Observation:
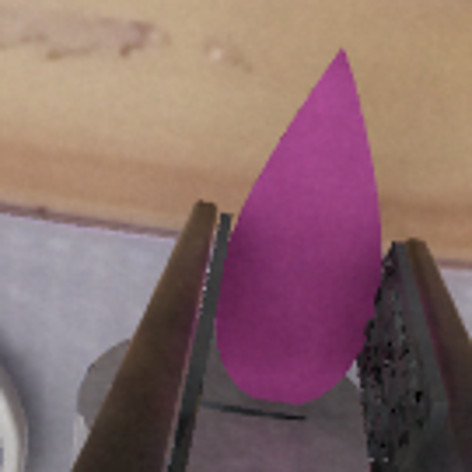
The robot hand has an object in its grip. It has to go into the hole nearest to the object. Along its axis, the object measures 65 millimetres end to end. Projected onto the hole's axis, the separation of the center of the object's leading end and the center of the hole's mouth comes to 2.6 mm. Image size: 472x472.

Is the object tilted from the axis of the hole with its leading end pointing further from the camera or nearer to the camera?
Nearer
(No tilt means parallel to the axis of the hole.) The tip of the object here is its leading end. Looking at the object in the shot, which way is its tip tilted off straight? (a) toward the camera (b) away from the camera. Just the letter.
a
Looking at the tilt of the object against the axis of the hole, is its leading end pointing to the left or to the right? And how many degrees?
1 deg right
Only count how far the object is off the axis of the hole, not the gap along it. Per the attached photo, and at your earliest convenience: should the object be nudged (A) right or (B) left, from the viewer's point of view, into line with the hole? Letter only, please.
B
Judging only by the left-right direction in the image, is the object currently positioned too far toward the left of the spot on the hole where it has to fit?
No
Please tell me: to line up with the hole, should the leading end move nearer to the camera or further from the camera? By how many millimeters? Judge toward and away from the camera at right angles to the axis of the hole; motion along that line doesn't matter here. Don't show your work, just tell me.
1.8 mm nearer
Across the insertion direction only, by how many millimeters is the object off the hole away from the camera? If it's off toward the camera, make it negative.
+1.8 mm
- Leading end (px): (275, 400)
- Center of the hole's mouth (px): (230, 408)
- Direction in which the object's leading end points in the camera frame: [-0.15, 0.96, 0.24]
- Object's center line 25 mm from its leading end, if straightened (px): (302, 283)
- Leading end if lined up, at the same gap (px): (232, 397)
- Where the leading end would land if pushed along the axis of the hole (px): (273, 411)
